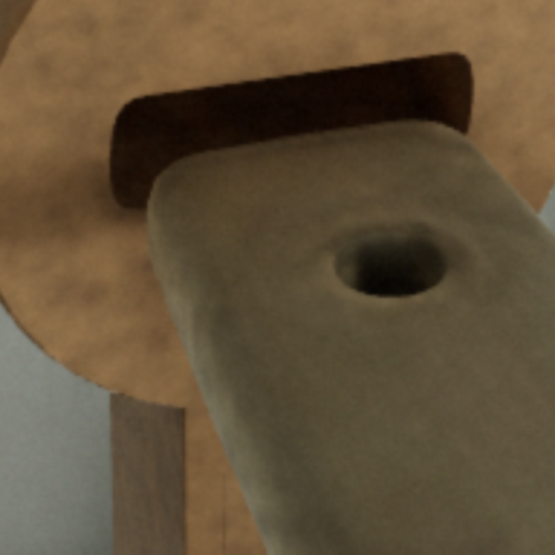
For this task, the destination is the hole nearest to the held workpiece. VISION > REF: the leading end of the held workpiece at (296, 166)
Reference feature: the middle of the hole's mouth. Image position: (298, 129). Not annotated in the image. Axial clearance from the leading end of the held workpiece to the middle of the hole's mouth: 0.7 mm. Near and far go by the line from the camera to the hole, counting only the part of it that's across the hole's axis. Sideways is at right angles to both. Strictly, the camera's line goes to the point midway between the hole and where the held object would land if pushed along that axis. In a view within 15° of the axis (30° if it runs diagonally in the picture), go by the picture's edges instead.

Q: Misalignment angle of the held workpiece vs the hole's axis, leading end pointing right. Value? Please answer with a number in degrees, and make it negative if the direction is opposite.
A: -5
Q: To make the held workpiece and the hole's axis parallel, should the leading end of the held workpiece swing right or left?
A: right
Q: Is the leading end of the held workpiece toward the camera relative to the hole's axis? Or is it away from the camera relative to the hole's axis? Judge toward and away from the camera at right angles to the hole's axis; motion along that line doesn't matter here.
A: away
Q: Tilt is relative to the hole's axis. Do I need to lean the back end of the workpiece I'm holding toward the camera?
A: No.
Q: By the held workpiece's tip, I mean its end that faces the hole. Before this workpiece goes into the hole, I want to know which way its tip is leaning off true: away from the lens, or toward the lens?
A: Away from the lens
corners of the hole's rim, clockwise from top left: (111, 100), (477, 48), (468, 155), (107, 215)
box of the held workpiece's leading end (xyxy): [156, 111, 427, 224]
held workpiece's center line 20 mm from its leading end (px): (389, 310)
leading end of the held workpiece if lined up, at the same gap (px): (300, 134)
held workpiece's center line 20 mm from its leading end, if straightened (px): (382, 354)
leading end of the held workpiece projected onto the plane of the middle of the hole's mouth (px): (293, 161)
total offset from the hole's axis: 2.7 mm
